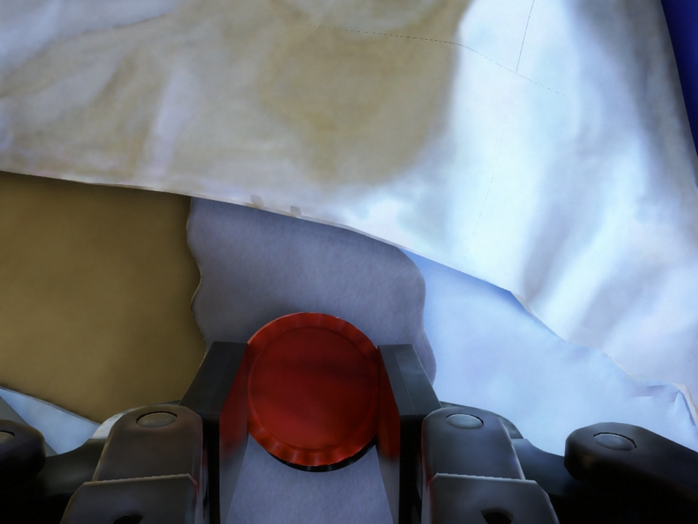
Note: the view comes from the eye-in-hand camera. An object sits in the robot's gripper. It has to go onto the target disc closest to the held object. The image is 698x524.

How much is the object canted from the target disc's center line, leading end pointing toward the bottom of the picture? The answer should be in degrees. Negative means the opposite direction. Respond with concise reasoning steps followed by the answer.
Leading end at (309,385)
10 mm back along its center line: (308,393)
If it were straight, that would be at (308,397)
The difference has a component of 4.3 px toward the top of the picture
At about 5.02 px/mm, that's 4.3 / 5.02 = 0.9 mm
Its back end leans asin(0.9 / 10) = 5° that way, so its leading end points toward the bottom of the picture
=> 5

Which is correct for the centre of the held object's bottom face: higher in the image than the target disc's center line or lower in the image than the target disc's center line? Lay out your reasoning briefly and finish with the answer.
Leading end at (309,385), target disc at (318,403)
Gap along the axis ≈ 3.9 mm
Pushed straight on, it lands at (309,381)
Its miss has a component of 22.5 px toward the top of the picture
Scale that way ≈ 4.52 px/mm
Offset = 22.5 / 4.52 = 5.0 mm
=> higher

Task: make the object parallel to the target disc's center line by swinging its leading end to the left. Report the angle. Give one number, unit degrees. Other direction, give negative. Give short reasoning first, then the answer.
Leading end at (309,385)
10 mm back along its center line: (308,393)
If it were straight, that would be at (308,397)
The difference has a component of 0.4 px to the right
At about 5.08 px/mm, that's 0.4 / 5.08 = 0.1 mm
Its back end leans asin(0.1 / 10) = 1° that way, so its leading end points to the left
=> -1

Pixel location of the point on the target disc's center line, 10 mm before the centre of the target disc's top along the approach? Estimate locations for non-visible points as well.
(318,416)

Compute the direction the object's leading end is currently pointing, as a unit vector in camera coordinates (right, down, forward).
[-0.05, 0.04, 1.00]
